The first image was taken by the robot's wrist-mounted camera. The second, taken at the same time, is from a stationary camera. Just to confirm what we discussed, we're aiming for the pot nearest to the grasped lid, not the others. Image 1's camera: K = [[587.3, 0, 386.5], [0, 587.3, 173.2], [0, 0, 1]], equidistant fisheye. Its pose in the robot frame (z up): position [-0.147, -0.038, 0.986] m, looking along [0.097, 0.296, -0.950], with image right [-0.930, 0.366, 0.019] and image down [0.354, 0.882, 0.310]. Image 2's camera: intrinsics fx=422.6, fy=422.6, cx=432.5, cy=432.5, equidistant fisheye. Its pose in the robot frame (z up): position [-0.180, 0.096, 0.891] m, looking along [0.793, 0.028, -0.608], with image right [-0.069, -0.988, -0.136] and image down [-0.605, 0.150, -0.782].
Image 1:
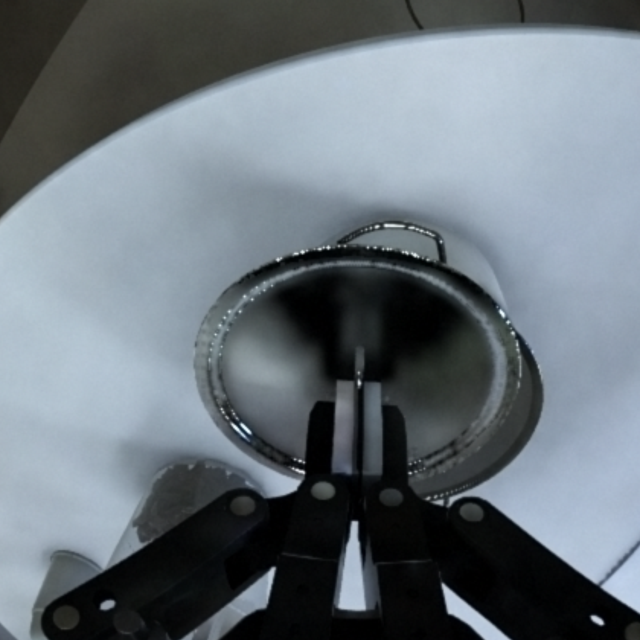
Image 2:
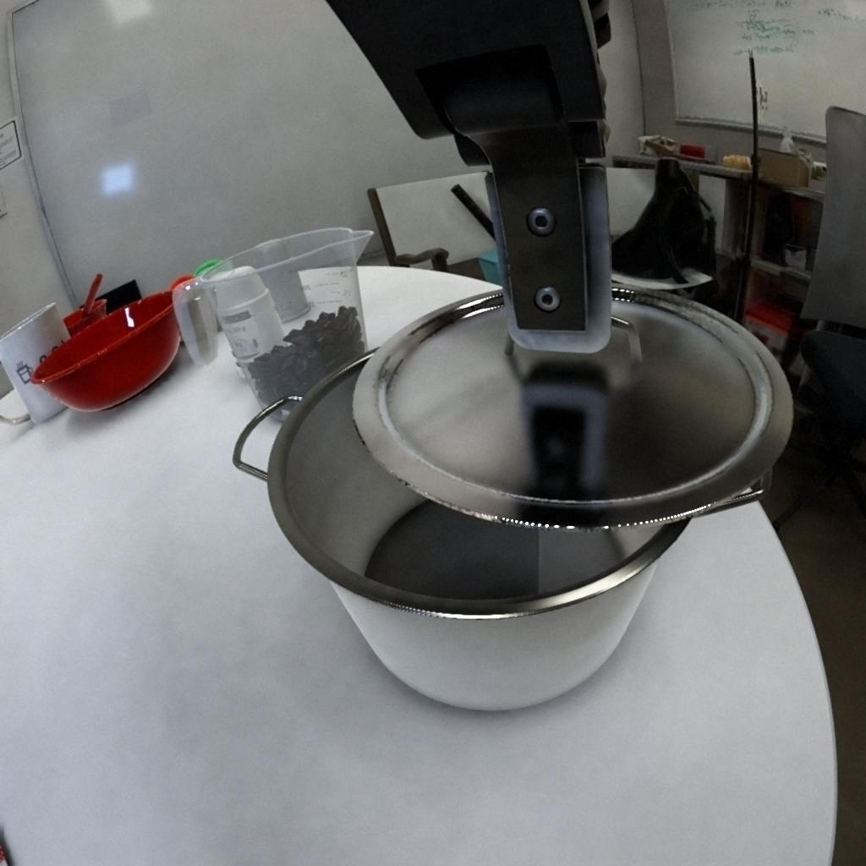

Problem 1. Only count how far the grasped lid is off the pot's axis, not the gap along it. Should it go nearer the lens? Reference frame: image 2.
Yes
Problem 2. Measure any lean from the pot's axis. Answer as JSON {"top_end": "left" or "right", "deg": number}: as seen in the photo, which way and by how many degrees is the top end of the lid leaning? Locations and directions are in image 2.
{"top_end": "left", "deg": 3}
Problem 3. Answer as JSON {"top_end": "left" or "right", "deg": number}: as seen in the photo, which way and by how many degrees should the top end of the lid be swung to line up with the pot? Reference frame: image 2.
{"top_end": "right", "deg": 3}
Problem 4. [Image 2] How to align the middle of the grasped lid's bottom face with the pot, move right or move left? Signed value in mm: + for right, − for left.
-20
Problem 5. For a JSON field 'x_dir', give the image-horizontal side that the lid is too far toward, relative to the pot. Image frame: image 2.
right
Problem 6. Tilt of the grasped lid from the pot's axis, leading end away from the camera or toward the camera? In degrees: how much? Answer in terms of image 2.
0°
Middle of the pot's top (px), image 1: [400, 415]
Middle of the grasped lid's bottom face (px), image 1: [356, 382]
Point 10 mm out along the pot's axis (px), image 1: [401, 436]
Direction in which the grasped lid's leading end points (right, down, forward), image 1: [-0.02, -0.36, 0.93]
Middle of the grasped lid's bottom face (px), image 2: [572, 364]
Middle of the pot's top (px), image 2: [483, 410]
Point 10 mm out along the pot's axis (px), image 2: [479, 370]
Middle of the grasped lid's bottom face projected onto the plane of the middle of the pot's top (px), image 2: [571, 382]
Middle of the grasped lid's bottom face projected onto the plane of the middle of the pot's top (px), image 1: [356, 372]
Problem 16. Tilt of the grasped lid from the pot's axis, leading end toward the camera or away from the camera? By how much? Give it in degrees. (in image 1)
3° toward
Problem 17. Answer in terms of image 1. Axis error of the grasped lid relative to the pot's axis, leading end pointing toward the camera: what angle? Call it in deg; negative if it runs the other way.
3
